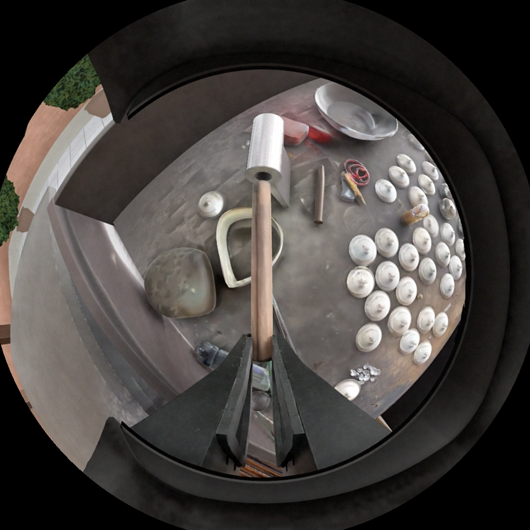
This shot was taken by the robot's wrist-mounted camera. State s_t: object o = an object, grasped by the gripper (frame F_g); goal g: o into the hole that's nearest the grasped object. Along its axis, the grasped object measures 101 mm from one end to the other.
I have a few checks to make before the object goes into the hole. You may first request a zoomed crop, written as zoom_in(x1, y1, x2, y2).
zoom_in(210, 150, 340, 280)
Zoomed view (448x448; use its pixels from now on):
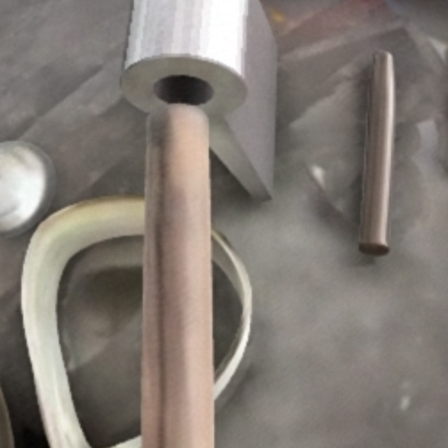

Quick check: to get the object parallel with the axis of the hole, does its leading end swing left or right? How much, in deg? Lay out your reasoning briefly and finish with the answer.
Leading end at (177,121)
50 mm back along its center line: (177,392)
If it were straight, that would be at (153,397)
The difference has a component of 23.0 px right
At about 6.3 px/mm, that's 23.0 / 6.3 = 3.7 mm
Its rear end leans asin(3.7 / 50) = 4° that way, so its leading end points left
Final answer: right, 4°

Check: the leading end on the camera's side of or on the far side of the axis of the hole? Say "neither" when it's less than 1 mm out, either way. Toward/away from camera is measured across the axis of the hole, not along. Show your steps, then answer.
Leading end at (177,121), hole at (183,91)
Gap along the axis ≈ 10.0 mm
Pushed straight in, it lands at (181,75)
Its miss has a component of 15.2 px towards the camera
Scale that way ≈ 2.66 px/mm
Offset = 15.2 / 2.66 = 5.7 mm
Final answer: camera's side

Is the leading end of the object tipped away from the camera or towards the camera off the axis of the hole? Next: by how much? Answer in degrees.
away, 8°

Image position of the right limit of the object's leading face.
(208,122)

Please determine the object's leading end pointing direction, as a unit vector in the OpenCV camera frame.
[-0.01, -0.98, 0.21]

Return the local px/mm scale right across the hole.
5.2

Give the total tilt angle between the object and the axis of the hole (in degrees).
9°

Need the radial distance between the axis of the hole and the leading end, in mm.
5.7 mm
